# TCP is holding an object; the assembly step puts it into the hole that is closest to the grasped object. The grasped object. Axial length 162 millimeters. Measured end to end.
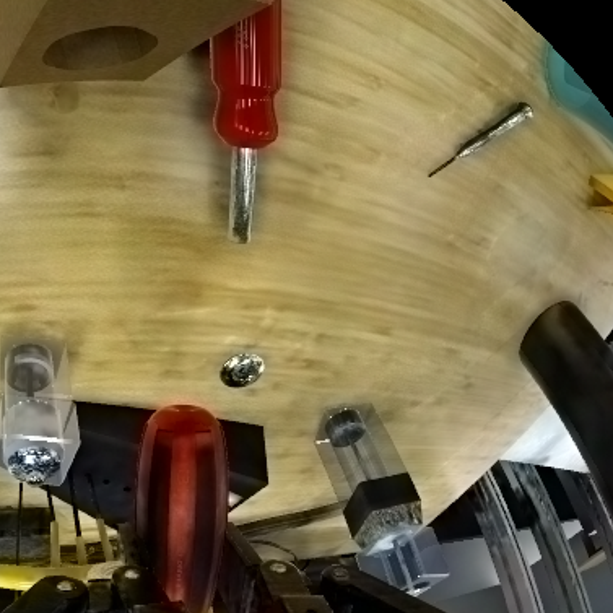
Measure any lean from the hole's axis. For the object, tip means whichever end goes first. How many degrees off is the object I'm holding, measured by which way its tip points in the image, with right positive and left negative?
6°
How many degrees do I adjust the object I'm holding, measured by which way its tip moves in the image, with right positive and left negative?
-6°
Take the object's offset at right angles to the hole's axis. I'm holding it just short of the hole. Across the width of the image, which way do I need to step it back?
To the left.
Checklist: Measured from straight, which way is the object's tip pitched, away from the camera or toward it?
The tip is pitched 9° away from the camera.
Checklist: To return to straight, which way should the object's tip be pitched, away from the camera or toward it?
The tip should be pitched 9° toward the camera.
